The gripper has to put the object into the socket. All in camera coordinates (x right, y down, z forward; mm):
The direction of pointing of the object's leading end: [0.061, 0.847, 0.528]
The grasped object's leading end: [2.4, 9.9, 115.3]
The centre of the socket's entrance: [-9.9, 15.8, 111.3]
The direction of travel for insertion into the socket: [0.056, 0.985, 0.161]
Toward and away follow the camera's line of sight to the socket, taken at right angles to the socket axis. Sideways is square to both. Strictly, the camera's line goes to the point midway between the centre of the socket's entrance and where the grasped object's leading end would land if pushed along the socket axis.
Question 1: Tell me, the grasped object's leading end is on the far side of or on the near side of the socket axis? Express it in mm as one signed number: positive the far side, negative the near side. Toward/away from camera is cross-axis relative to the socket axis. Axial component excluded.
4
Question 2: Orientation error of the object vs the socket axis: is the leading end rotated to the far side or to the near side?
far side
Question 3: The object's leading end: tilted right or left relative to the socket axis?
right
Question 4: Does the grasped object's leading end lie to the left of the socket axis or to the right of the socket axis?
right
